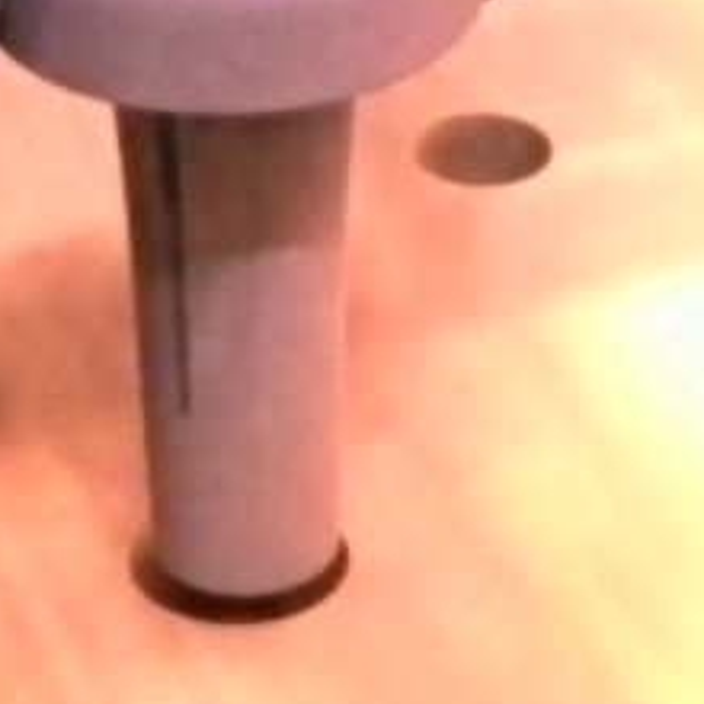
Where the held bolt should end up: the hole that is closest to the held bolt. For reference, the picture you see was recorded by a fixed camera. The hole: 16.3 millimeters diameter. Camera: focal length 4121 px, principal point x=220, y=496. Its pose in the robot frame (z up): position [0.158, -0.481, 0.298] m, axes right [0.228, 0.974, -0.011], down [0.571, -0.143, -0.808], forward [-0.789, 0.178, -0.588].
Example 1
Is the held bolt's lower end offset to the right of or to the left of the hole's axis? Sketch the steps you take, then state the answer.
Lower end at x=246, y=543, hole at x=237, y=556
Gap along the axis ≈ 2.3 mm
Pushed straight in, it lands at x=246, y=568
Its miss has a component of 8.4 px to the right
Scale that way ≈ 13.55 px/mm
Offset = 8.4 / 13.55 = 0.6 mm
=> right
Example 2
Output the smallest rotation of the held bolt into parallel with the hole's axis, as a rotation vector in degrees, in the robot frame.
[-1, 1, 0]
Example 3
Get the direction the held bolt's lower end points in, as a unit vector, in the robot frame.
[0.01, 0.01, -1.00]
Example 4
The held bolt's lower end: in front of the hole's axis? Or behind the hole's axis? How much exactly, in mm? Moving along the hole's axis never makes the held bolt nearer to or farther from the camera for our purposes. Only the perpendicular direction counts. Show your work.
Lower end at x=246, y=543, hole at x=237, y=556
Gap along the axis ≈ 2.3 mm
Pushed straight in, it lands at x=246, y=568
Its miss has a component of 12.7 px toward the viewer
Scale that way ≈ 8.15 px/mm
Offset = 12.7 / 8.15 = 1.6 mm
=> in front, 1.6 mm
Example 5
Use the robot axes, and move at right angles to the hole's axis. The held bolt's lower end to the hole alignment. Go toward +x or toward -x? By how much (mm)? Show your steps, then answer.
Move to the right ≈ -0.6 mm, along [0.23, 0.97, 0.00]
Move away from the viewer ≈ 1.6 mm, along [-0.97, 0.23, 0.00]
x: -0.6 × 0.23 + 1.6 × -0.97 = -1.7 mm
=> -x, 1.7 mm
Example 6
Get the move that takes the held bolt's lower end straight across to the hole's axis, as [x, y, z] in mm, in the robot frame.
[-1.7, -0.3, 0.0]
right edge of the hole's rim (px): x=349, y=555
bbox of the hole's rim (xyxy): [128, 491, 348, 623]
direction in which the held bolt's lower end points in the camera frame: [0.03, 0.81, 0.58]
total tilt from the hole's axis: 1 degree
